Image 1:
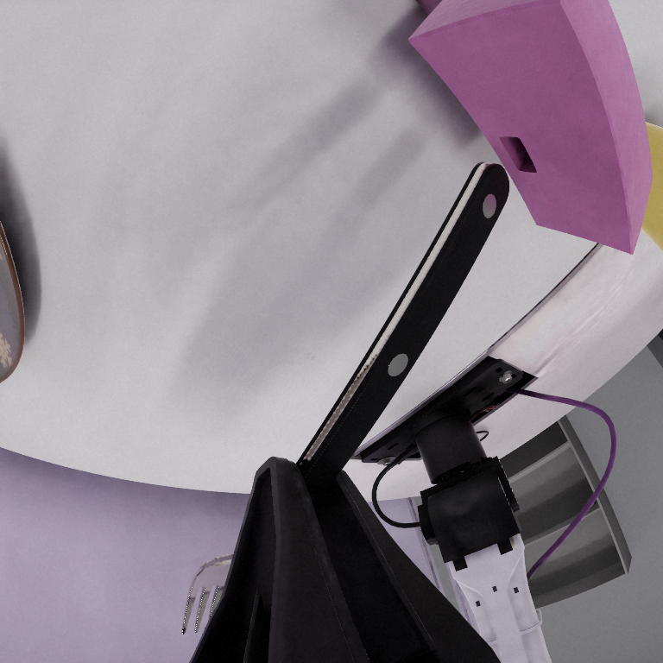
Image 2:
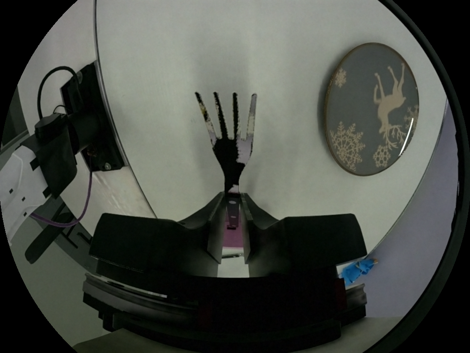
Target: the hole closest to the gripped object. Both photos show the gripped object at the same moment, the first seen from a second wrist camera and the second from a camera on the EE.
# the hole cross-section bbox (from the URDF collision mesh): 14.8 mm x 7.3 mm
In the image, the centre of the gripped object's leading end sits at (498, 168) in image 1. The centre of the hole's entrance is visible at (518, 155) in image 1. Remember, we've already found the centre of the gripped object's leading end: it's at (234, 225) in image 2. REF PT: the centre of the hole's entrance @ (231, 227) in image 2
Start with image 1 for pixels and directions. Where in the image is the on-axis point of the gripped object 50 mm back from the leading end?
(409, 329)
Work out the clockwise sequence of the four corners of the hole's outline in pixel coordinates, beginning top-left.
(497, 136), (519, 137), (538, 173), (518, 170)
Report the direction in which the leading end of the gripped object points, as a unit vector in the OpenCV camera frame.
[0.51, -0.85, -0.14]
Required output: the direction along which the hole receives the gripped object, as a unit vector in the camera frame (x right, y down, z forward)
[0.51, -0.85, -0.13]
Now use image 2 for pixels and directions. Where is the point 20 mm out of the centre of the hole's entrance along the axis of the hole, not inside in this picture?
(230, 224)
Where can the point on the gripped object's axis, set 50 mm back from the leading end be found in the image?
(233, 216)
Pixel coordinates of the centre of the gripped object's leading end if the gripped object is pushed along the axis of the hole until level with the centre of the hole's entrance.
(234, 227)
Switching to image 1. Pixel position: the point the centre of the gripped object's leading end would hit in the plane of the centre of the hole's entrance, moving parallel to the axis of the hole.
(511, 143)
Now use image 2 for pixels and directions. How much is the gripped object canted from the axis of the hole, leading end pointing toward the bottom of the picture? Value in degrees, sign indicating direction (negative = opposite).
0.3
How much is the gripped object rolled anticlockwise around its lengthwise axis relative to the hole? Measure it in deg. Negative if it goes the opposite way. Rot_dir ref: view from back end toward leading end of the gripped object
-4.3
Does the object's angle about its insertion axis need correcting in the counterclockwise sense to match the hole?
Yes.
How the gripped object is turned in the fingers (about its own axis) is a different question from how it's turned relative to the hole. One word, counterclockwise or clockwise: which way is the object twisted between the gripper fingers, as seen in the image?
clockwise
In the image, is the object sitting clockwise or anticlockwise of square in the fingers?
clockwise
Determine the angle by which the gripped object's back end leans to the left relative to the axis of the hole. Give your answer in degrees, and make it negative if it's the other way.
0.3
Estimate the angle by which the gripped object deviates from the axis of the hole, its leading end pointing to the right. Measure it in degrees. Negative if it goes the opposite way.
0.3
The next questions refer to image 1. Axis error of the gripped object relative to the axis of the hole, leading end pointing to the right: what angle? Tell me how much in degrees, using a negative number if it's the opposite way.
0.0
